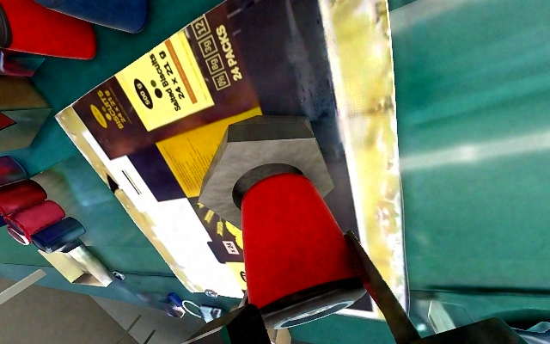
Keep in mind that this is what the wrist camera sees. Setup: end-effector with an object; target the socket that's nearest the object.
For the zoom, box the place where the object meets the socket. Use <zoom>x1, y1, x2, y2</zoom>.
<zoom>150, 114, 380, 344</zoom>
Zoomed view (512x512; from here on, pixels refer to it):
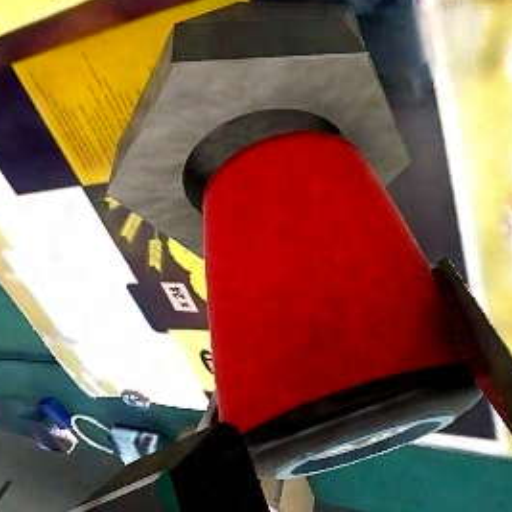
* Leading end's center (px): (287, 192)
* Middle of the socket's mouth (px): (269, 177)
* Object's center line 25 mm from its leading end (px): (302, 241)
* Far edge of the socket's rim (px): (282, 225)
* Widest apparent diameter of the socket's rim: 171 px
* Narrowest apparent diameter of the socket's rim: 117 px
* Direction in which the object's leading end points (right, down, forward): [-0.22, -0.65, 0.73]
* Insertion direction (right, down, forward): [-0.18, -0.63, 0.75]
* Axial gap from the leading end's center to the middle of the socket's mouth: 10 mm
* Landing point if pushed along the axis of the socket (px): (283, 175)
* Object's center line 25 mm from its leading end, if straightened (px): (300, 240)
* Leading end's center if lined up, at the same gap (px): (273, 194)
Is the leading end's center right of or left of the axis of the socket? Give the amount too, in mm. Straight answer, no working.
6 mm right
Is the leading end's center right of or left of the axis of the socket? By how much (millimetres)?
6 mm right
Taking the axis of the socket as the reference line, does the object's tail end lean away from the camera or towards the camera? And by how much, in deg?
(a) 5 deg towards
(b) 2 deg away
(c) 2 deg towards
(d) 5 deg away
b
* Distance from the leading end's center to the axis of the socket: 6 mm
